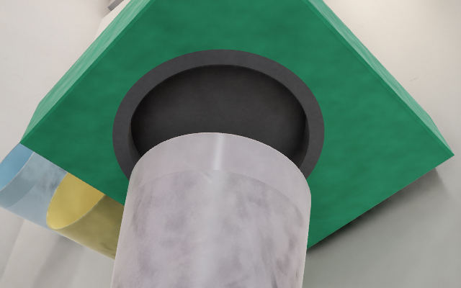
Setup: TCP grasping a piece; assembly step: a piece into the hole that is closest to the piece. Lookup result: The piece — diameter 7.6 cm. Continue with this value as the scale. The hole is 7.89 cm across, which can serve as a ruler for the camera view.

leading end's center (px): (219, 199)
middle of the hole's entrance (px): (219, 144)
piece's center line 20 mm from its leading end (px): (213, 238)
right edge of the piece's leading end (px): (311, 205)
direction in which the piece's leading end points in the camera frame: [0.09, -0.68, 0.73]
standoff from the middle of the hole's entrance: 21 mm
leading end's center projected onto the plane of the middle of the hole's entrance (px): (218, 167)
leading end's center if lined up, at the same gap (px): (220, 176)
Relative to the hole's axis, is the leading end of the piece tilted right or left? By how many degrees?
8° right
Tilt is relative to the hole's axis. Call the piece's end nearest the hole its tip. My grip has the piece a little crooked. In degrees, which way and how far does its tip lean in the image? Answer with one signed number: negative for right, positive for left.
-8°
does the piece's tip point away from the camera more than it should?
no
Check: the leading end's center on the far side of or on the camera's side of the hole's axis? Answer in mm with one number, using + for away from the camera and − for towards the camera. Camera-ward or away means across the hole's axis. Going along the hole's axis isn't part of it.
+13
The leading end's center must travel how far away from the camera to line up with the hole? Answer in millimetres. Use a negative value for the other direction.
-13
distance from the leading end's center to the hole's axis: 13 mm
